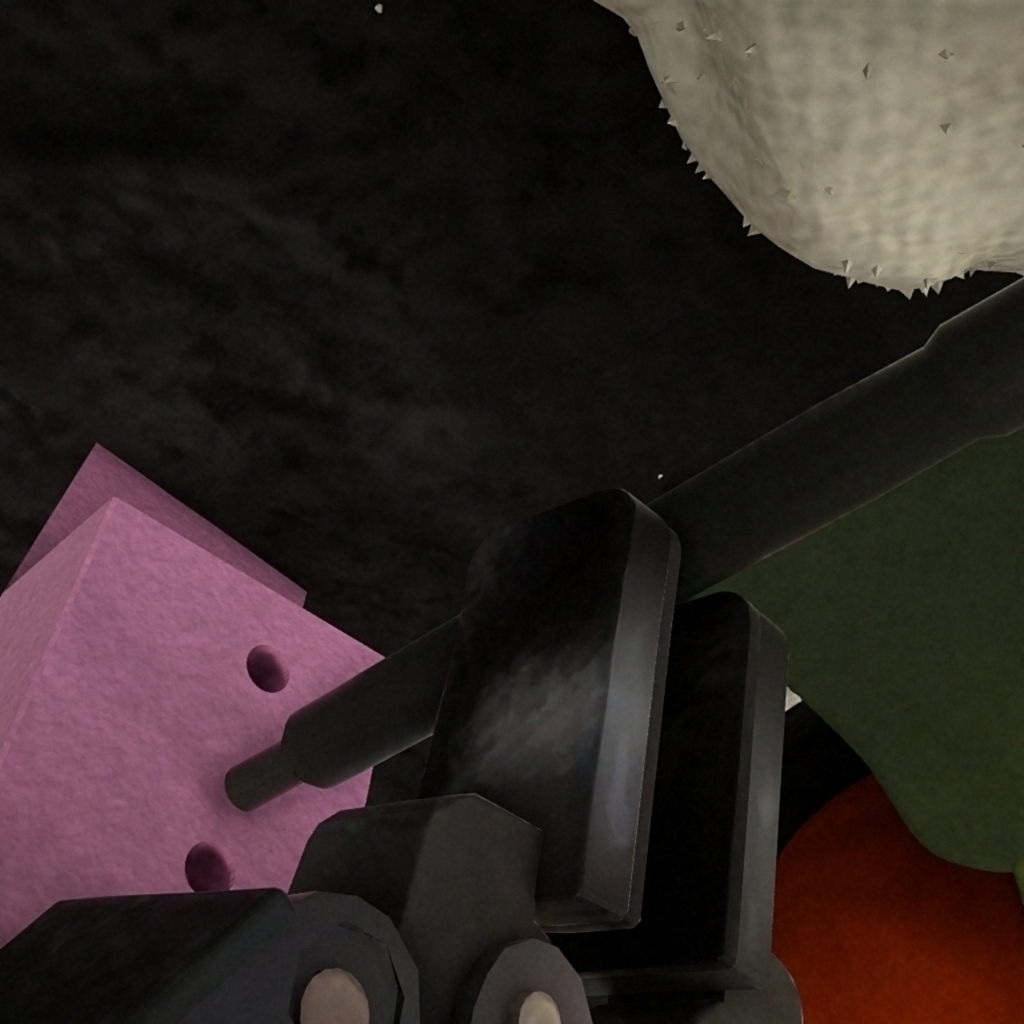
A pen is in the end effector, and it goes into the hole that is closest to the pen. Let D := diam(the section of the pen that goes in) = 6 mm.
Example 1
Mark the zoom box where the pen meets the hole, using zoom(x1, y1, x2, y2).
zoom(130, 620, 470, 960)
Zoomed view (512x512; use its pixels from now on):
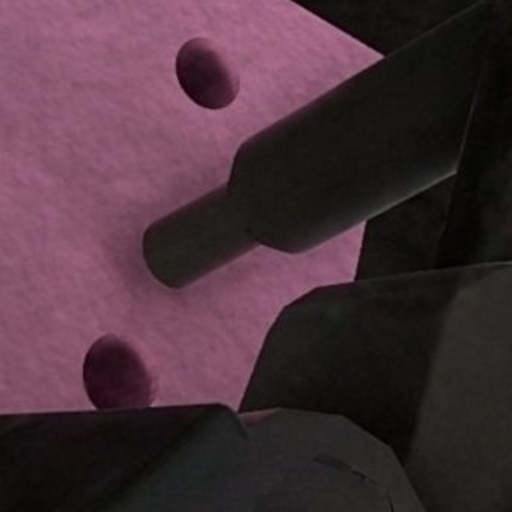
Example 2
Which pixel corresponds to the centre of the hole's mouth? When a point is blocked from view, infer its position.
(121, 375)
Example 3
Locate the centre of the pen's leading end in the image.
(171, 253)
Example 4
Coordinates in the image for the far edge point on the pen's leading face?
(196, 242)
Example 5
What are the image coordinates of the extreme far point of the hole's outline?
(155, 358)
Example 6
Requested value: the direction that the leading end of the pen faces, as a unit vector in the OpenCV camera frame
[-0.75, 0.47, 0.46]
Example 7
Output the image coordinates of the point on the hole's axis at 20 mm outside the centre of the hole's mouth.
(267, 308)
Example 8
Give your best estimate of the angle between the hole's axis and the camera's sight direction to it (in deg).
34.1
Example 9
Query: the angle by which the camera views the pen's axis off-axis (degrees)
45.2
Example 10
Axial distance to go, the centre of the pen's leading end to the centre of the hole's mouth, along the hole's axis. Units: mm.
5.6 mm
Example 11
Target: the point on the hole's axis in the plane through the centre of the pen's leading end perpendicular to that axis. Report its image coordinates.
(159, 358)
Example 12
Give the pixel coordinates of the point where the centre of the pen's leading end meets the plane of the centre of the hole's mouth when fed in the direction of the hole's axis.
(134, 272)
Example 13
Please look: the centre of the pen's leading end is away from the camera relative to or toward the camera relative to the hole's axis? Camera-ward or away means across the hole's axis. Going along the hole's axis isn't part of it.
Away
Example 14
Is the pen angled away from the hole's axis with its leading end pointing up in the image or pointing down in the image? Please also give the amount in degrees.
1.7° down
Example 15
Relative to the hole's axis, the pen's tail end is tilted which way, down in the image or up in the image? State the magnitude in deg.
1.7° up
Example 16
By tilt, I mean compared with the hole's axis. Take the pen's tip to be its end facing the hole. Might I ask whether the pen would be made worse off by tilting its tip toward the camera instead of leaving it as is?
Yes
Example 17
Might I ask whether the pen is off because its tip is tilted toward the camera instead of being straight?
Yes
